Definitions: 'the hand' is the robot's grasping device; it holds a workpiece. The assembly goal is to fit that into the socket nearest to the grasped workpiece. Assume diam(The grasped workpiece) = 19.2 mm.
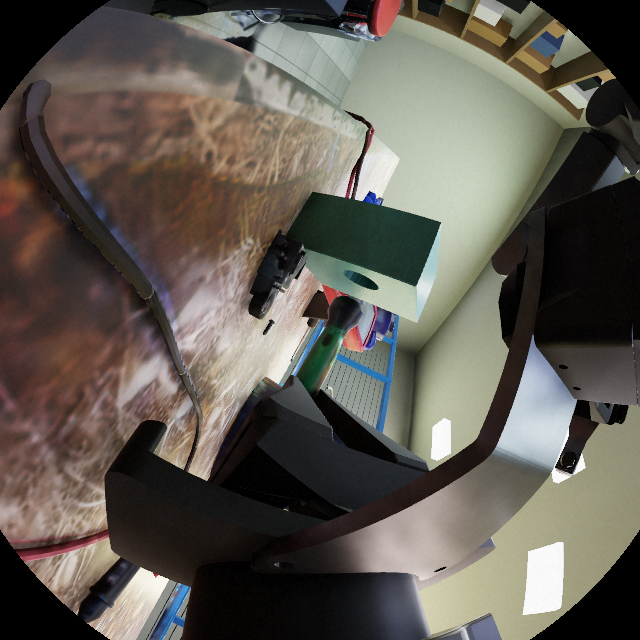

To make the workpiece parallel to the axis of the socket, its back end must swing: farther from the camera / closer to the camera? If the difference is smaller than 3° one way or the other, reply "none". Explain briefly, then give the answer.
If it were straight, the workpiece would be seen about 79° from end-on
It's seen about 74° from end-on
Its back end leans 79 - 74 = 5° closer to the camera, so its leading end points farther from the camera
=> farther
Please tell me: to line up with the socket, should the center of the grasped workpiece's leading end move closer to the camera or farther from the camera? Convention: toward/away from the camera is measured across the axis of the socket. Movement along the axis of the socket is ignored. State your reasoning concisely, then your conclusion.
Leading end at (350, 301), socket at (360, 280)
Gap along the axis ≈ 10.1 mm
Pushed straight in, it lands at (358, 286)
Its miss has a component of 6.3 px farther from the camera
Scale that way ≈ 0.47 px/mm
Offset = 6.3 / 0.47 = 13.4 mm
=> closer
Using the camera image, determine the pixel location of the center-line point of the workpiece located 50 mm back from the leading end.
(308, 380)
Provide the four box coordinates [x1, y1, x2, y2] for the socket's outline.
[342, 270, 378, 290]
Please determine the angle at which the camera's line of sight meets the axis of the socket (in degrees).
74°
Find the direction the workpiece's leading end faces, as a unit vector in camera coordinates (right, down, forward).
[0.47, -0.87, 0.17]
